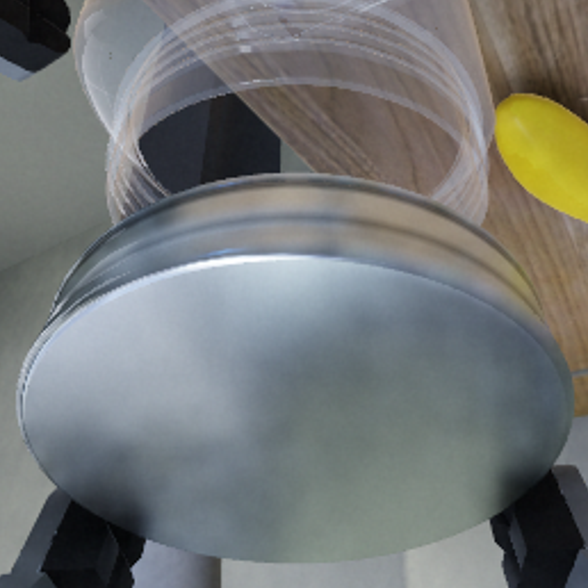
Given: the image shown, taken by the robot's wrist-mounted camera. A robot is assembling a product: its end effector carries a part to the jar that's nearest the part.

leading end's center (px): (301, 381)
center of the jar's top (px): (300, 229)
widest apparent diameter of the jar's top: 384 px
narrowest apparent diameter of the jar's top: 231 px
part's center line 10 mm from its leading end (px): (300, 431)
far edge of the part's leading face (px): (300, 496)
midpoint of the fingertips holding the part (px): (313, 488)
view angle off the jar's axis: 55°
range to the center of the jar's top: 10.6 cm
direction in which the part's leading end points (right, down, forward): [-0.02, -0.64, 0.77]
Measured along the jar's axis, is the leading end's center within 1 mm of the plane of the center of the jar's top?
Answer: no
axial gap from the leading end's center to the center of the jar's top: 32 mm
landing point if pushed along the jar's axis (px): (301, 231)
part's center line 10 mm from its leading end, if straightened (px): (301, 439)
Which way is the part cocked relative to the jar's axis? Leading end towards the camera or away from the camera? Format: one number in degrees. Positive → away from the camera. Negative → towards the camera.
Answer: 20
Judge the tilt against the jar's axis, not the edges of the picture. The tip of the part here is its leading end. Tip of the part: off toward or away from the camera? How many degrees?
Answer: Away, 20°
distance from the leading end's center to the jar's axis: 1 mm
